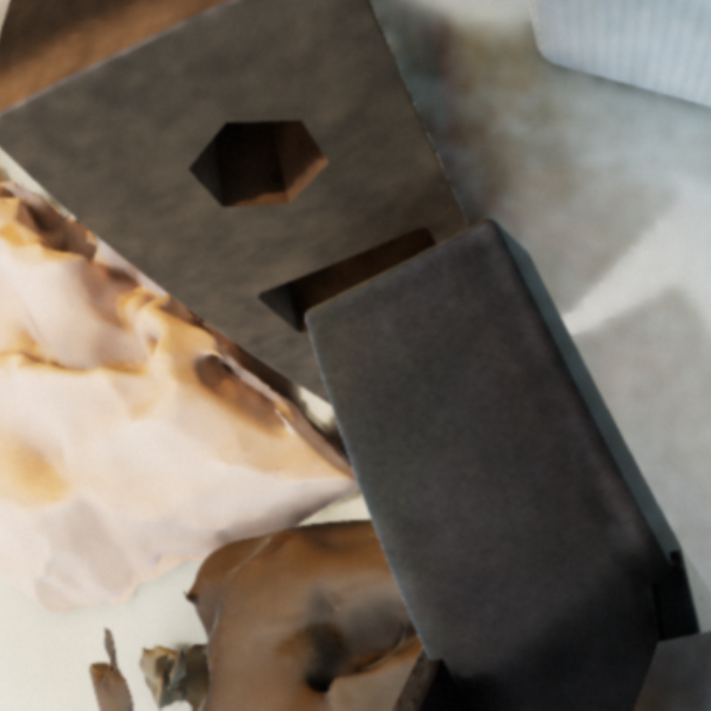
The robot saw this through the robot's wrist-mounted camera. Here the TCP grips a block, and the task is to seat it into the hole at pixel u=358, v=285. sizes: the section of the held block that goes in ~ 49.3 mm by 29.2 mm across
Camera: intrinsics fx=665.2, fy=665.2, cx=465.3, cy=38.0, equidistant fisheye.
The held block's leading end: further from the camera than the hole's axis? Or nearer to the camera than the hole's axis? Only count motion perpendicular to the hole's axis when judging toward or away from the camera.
Nearer
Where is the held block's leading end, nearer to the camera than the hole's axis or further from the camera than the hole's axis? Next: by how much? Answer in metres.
0.0281 m nearer
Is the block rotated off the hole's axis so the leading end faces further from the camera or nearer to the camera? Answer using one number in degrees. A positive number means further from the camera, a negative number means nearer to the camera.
-5.5
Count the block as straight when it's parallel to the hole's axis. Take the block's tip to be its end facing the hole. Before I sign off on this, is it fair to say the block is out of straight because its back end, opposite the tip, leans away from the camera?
Yes
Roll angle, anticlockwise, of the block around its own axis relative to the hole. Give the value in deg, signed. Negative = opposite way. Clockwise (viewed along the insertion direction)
11.0
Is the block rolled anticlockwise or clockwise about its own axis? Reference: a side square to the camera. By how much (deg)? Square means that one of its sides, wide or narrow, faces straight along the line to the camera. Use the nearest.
17.4° anticlockwise
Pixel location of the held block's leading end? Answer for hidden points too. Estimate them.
[417, 279]
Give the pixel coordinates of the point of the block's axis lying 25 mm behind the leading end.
[456, 375]
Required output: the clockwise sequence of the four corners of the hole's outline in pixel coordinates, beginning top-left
[254, 295], [426, 225], [453, 272], [300, 334]
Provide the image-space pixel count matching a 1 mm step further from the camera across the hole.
1.7
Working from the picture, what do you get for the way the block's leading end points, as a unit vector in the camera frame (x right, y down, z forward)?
[-0.37, -0.67, 0.64]
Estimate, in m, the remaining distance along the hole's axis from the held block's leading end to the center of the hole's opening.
0.0192 m
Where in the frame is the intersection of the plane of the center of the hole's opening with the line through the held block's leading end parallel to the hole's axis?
[393, 216]
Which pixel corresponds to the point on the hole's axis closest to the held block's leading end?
[377, 343]
